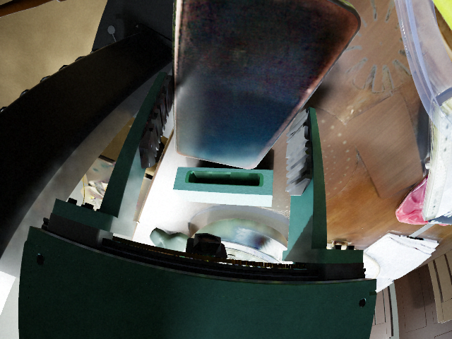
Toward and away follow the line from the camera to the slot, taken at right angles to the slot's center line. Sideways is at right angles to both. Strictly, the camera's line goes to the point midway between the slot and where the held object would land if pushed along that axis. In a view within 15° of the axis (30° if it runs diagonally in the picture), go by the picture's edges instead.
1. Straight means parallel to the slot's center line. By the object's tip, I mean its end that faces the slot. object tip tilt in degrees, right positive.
-17

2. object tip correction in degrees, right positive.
17

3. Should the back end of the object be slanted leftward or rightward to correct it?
It should be slanted leftward.

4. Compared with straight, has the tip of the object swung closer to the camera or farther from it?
farther

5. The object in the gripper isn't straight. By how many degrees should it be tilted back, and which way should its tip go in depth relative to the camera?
12°, tip toward the camera
